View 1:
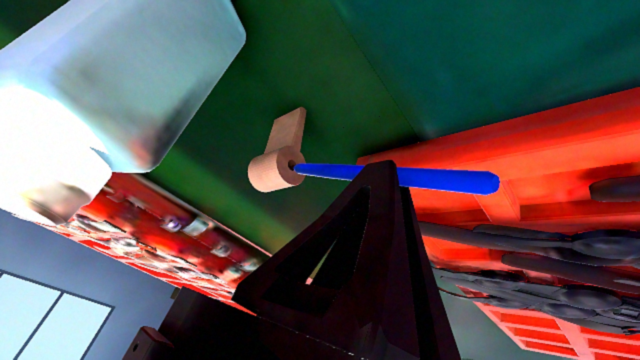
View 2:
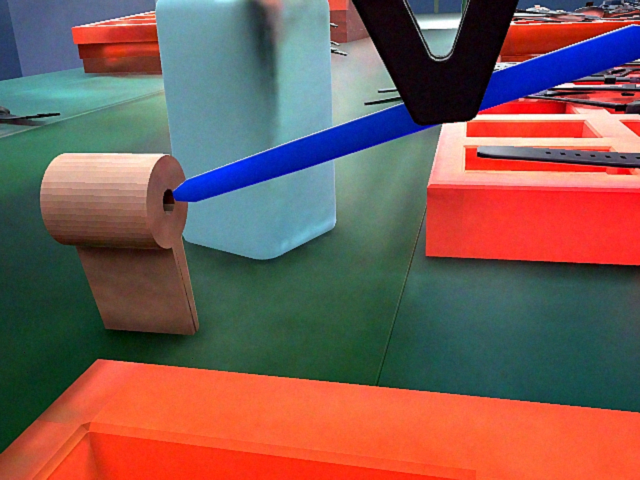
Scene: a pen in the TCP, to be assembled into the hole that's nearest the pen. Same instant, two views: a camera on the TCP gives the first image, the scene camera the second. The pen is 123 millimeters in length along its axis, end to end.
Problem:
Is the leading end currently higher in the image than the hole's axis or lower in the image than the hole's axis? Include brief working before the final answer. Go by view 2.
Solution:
Leading end at x=175, y=195, hole at x=168, y=201
Gap along the axis ≈ 3.1 mm
Pushed straight in, it lands at x=165, y=195
Its miss has a component of 6.2 px toward the top of the picture
Scale that way ≈ 3.57 px/mm
Offset = 6.2 / 3.57 = 1.7 mm
Answer: Higher
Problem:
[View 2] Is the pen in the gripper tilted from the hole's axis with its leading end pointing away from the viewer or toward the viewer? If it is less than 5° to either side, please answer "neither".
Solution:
neither
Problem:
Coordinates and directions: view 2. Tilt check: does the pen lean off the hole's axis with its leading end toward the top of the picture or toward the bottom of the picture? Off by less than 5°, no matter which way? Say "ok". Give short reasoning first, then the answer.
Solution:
Leading end at x=175, y=195
50 mm back along its center line: x=343, y=139
If it were straight, that would be at x=353, y=200
The difference has a component of 59.7 px toward the top of the picture
At about 3.88 px/mm, that's 59.7 / 3.88 = 15.4 mm
Its back end leans asin(15.4 / 50) = 18° that way, so its leading end points toward the bottom of the picture
Answer: Down
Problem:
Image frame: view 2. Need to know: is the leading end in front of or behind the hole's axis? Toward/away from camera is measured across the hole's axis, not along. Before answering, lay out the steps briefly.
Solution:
View 2: leading end at x=175, y=195, hole at x=168, y=201
View 1: leading end at x=295, y=168, hole at x=292, y=165
Let g be the gap along the axis, d the offset away from view 2's camera, and s the offset downward in view 2
s ≈ -1.7 mm
In view 2 it looks 1.9 mm out along the axis: 0.9 g + 0.43 d = 1.9
In view 1 it looks 2.6 mm across the axis (down is positive): -0.92 d - 0.4 s = 2.6
Solving: g = 3.1 mm, d = -2.1 mm
Answer: In front
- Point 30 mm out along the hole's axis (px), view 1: x=325, y=154
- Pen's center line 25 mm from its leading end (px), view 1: x=317, y=170
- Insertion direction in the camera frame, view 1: [-0.73, 0.17, 0.67]
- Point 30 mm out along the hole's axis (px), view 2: x=270, y=204
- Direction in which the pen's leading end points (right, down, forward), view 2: [-0.92, 0.27, 0.27]
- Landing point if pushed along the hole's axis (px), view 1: x=292, y=169
